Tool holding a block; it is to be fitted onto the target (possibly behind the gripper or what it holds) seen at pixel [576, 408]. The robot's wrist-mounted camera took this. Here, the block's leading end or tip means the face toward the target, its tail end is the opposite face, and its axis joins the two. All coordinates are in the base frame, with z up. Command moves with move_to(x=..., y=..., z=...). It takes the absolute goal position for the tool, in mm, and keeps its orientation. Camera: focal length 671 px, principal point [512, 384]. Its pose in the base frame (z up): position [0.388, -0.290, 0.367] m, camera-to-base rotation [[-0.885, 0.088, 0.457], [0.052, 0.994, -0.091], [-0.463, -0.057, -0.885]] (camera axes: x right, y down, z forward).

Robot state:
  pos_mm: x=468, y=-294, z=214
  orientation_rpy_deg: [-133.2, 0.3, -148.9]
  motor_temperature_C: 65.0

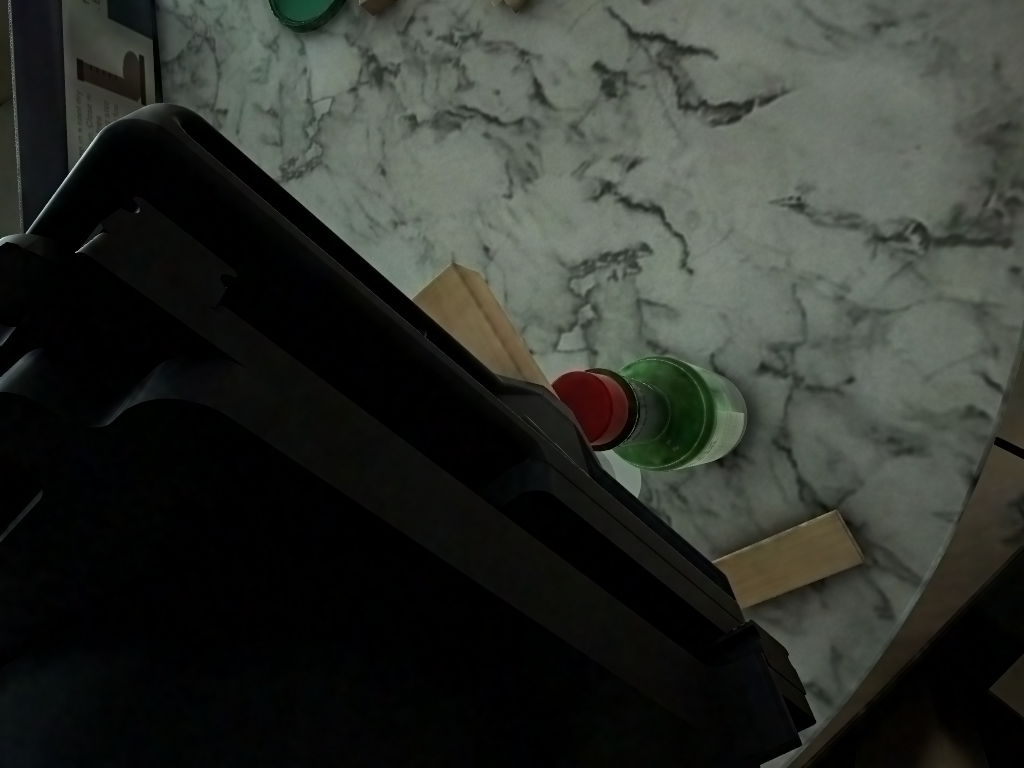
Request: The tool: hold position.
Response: move_to(x=468, y=-294, z=214)

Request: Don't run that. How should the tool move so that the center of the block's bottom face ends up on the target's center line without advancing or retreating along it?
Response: move_to(x=460, y=-294, z=214)
